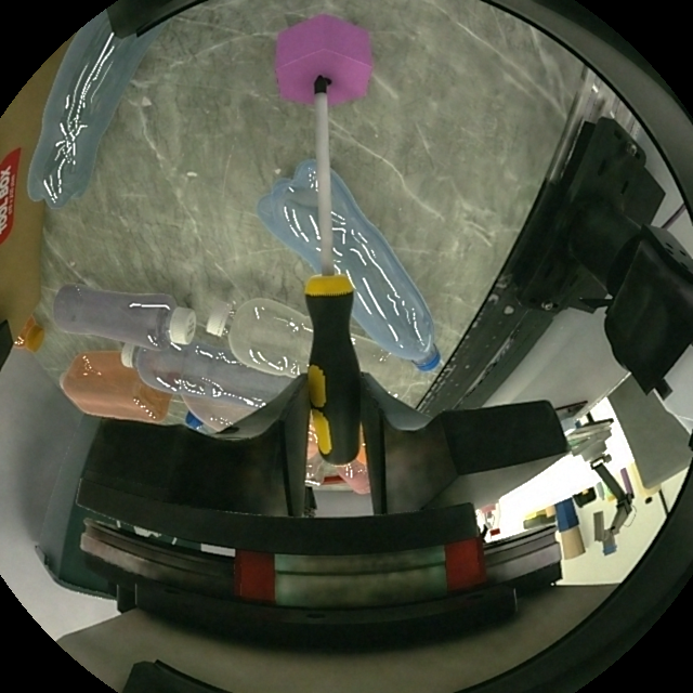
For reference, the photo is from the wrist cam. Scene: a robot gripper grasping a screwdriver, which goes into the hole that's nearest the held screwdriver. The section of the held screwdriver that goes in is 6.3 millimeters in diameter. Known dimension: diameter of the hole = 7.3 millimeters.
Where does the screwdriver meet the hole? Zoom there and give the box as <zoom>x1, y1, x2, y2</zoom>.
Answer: <zoom>250, 30, 360, 140</zoom>
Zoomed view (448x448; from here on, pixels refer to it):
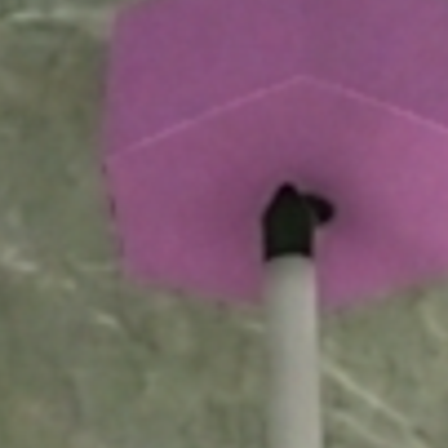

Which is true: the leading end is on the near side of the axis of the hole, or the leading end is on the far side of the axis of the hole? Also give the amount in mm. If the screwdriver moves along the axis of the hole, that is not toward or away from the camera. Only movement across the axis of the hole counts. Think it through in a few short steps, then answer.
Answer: Leading end at x=286, y=186, hole at x=300, y=212
Gap along the axis ≈ 0.6 mm
Pushed straight in, it lands at x=286, y=182
Its miss has a component of 30.4 px to the near side
Scale that way ≈ 4.93 px/mm
Offset = 30.4 / 4.93 = 6.2 mm
=> 6.2 mm to the near side

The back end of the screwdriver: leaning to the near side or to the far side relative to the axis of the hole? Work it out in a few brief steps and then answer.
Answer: Leading end at x=286, y=186
30 mm back along its center line: x=292, y=402
If it were straight, that would be at x=289, y=385
The difference has a component of 18.8 px to the far side
At about 4.43 px/mm, that's 18.8 / 4.43 = 4.2 mm
Its back end leans asin(4.2 / 30) = 8° that way, so its leading end points to the near side
=> far side

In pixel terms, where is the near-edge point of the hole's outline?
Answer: x=300, y=195

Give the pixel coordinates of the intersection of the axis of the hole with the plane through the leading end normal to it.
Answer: x=300, y=216
